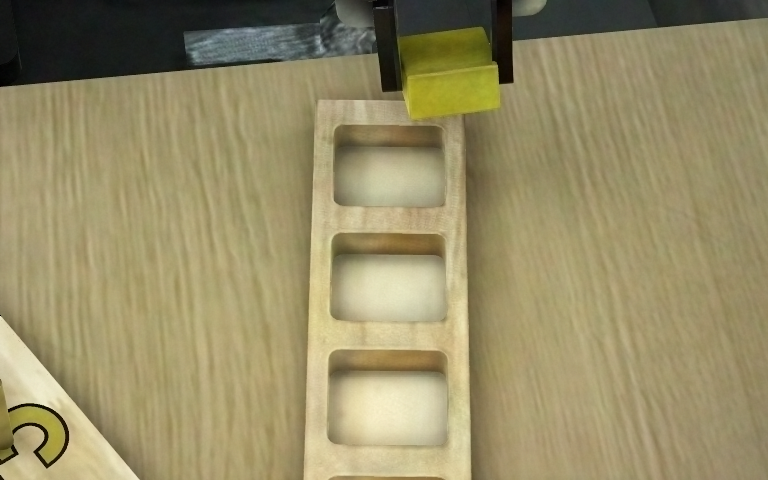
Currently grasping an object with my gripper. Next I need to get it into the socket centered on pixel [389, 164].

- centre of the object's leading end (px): (448, 95)
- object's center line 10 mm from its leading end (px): (447, 69)
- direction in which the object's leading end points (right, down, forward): [0.08, 0.85, 0.53]
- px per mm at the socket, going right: 2.8
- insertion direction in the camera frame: [0.00, 0.64, 0.77]
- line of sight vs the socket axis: 42 deg
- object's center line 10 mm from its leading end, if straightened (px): (449, 74)
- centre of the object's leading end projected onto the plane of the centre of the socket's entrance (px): (447, 148)

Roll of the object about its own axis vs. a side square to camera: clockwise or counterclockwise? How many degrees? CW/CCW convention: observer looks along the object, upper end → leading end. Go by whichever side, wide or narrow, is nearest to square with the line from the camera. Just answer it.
7 deg counterclockwise

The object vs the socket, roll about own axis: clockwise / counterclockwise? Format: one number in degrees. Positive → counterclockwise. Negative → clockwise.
+9

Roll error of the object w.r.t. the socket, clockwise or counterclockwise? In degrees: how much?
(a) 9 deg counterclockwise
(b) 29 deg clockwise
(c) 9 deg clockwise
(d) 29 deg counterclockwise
a

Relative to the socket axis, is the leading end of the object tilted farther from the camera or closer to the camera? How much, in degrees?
18 deg closer

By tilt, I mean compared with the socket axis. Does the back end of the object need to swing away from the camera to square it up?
No

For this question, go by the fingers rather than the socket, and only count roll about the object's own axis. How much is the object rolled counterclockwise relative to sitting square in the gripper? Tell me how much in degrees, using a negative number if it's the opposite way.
+7

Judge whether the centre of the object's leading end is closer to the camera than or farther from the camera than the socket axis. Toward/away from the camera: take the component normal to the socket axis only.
farther
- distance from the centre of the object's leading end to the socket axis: 22.0 mm
